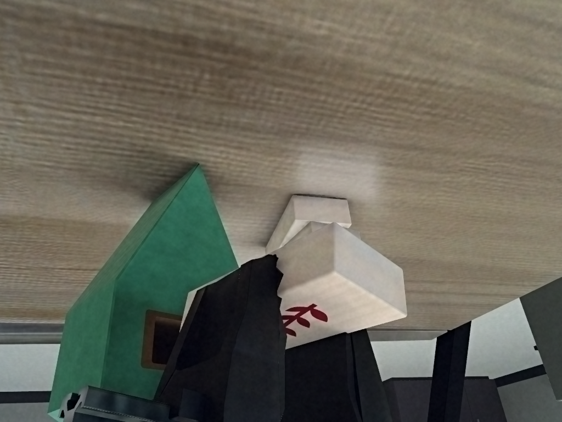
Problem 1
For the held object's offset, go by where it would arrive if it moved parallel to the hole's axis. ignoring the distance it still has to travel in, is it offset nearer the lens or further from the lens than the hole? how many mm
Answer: further from the lens, 2.0 mm
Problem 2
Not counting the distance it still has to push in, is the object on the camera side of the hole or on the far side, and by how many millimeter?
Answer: On the far side, 2.0 mm.
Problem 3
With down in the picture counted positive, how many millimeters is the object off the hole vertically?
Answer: -1.9 mm
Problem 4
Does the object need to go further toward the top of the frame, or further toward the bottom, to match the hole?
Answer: Further toward the bottom
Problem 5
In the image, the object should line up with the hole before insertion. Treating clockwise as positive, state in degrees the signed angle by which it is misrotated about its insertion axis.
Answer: +10°
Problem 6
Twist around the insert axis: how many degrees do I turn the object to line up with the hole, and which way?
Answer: 10°, counterclockwise
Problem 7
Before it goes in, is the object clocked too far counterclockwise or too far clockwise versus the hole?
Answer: clockwise
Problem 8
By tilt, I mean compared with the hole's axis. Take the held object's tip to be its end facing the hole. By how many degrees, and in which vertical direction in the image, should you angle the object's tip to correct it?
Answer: 2° down
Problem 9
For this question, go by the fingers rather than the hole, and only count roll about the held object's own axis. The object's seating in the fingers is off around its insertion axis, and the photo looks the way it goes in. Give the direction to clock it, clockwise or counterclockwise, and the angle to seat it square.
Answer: counterclockwise, 2°
